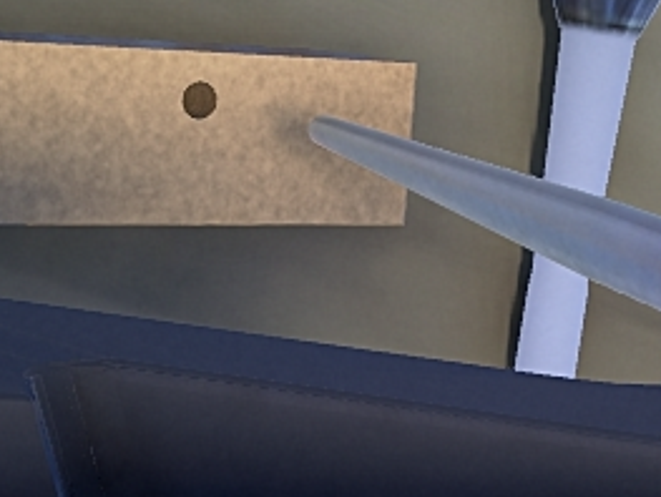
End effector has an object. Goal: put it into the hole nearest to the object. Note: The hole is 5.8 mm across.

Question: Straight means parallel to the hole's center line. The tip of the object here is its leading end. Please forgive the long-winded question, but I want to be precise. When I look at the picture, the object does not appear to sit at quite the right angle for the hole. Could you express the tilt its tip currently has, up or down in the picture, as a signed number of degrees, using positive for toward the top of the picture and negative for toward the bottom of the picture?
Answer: +3°
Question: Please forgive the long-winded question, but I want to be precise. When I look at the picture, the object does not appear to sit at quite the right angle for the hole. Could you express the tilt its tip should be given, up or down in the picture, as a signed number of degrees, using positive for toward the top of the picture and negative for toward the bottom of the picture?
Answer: -3°
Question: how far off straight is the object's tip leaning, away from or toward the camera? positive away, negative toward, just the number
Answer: +6°
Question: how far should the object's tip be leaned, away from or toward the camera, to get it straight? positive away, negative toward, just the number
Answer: -6°
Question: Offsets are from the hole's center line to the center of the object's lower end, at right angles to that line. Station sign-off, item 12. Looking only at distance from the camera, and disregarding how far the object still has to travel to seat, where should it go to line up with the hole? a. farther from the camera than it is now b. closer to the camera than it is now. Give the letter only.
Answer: b
